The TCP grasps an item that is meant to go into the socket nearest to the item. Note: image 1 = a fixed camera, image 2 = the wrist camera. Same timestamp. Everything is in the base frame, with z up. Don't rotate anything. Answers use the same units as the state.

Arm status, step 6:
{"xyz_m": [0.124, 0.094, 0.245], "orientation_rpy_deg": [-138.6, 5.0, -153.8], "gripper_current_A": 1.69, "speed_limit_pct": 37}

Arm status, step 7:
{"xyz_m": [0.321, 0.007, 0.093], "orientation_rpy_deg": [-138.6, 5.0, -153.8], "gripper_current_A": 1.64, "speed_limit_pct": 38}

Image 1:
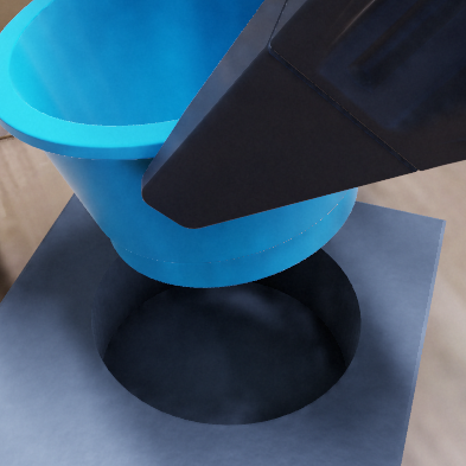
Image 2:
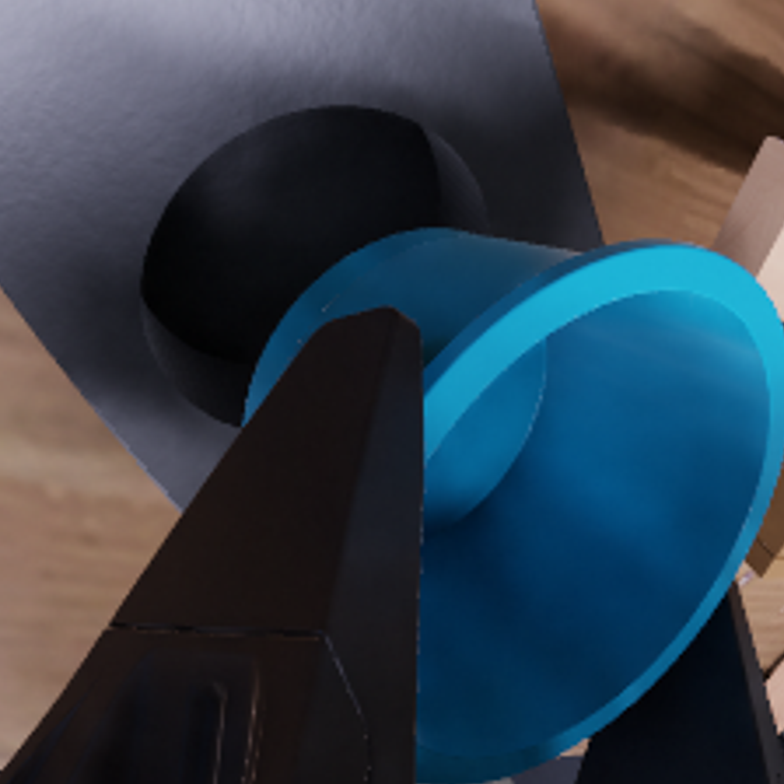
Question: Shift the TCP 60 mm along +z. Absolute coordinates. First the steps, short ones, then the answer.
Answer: Now at [0.321, 0.007, 0.093]
Move by [0.000, 0.000, 0.060]
x: 0.321 + 0.000 = 0.321
y: 0.007 + 0.000 = 0.007
z: 0.093 + 0.060 = 0.153
Final answer: [0.321, 0.007, 0.153]
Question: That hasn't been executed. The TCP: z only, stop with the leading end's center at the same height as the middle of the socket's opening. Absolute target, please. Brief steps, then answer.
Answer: Now at [0.321, 0.007, 0.093]
Move by [0.000, 0.000, -0.031]
x: 0.321 + 0.000 = 0.321
y: 0.007 + 0.000 = 0.007
z: 0.093 - 0.031 = 0.062
Final answer: [0.321, 0.007, 0.062]
